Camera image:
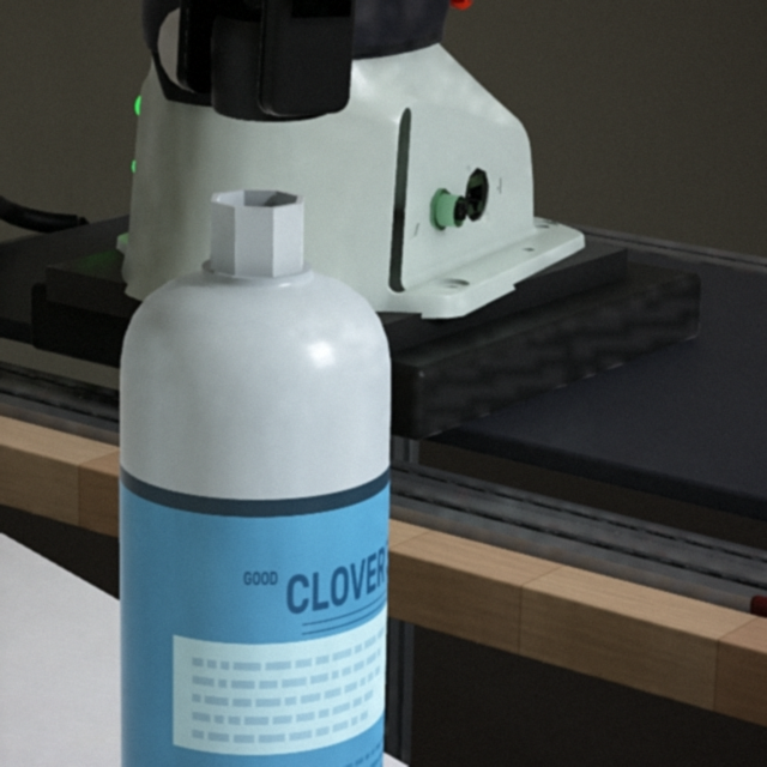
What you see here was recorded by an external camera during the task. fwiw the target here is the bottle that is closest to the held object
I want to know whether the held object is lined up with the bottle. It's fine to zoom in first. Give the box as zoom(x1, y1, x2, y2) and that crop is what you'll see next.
zoom(170, 40, 400, 270)
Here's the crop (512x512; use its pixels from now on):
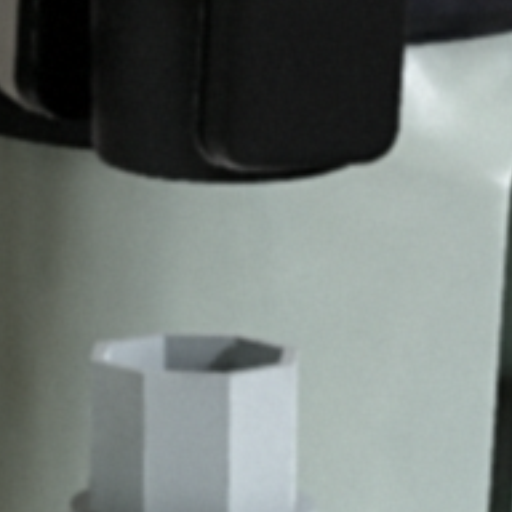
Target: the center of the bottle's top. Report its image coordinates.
(194, 353)
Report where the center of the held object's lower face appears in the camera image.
(228, 158)
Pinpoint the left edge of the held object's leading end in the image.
(93, 157)
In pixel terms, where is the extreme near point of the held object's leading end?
(228, 187)
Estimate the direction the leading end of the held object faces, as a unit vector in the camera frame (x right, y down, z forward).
[-0.01, 0.95, 0.30]
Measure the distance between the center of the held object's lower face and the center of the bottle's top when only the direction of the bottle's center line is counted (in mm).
21.1 mm
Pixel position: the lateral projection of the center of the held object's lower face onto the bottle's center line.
(196, 151)
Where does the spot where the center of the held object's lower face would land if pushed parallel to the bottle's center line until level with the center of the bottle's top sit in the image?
(226, 361)
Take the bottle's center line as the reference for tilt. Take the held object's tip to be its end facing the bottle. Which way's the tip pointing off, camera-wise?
Away from the camera.
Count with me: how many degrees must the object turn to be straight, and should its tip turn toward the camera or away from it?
2 degrees, toward the camera.
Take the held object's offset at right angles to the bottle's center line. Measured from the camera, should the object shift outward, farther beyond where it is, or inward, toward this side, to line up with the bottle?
Outward
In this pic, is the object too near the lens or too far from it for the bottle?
Too near
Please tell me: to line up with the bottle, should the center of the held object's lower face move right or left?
left
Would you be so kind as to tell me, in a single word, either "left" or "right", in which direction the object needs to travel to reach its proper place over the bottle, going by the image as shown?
left
